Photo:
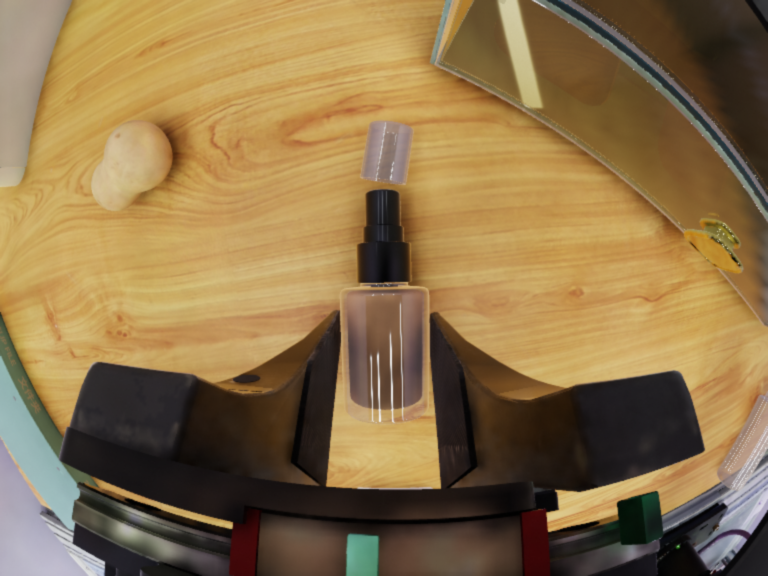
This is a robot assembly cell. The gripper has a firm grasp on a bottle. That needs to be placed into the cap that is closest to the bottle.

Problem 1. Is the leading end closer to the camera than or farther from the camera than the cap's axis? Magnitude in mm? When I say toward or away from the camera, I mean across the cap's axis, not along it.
Unclear from this view: probably between 16.0 mm closer and 7.0 mm farther. I'd look again from closer, or from another side.
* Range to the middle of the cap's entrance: 14.6 cm
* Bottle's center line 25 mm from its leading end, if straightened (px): (373, 251)

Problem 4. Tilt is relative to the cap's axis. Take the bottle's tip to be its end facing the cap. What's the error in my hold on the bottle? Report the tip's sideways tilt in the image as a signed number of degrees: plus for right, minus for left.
-9.4°

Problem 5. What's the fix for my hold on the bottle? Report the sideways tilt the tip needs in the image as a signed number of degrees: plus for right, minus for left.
9.4°
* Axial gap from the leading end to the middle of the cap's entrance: 5.1 mm
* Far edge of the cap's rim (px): (382, 182)

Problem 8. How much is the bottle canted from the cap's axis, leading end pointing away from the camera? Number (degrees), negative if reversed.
11.8

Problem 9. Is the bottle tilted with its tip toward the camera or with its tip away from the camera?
It's tilted 11.8° with its tip away from the camera.
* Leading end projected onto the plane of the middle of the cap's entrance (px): (384, 181)

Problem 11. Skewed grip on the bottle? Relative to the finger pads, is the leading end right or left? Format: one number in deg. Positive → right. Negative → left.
-1.4
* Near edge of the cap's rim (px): (383, 179)
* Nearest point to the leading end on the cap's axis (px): (381, 192)
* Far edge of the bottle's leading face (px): (382, 196)
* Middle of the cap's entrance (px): (382, 180)
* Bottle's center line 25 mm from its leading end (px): (383, 252)
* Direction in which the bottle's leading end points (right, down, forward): [-0.02, -1.00, -0.03]
